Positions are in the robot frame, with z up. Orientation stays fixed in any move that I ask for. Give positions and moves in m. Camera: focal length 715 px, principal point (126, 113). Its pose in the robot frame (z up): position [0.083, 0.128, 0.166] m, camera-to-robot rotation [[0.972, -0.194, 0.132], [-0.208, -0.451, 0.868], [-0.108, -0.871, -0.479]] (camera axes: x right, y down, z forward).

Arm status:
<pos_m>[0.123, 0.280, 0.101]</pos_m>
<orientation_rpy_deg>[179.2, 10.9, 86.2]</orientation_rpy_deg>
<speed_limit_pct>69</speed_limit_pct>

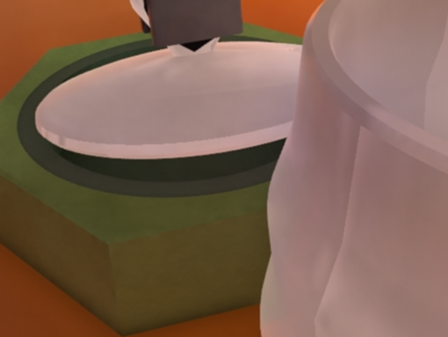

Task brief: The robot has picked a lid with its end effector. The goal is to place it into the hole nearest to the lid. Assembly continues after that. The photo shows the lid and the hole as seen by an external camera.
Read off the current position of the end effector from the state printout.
[0.123, 0.280, 0.101]
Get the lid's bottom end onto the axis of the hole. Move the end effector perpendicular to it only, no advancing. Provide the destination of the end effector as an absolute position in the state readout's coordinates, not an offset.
[0.124, 0.298, 0.101]
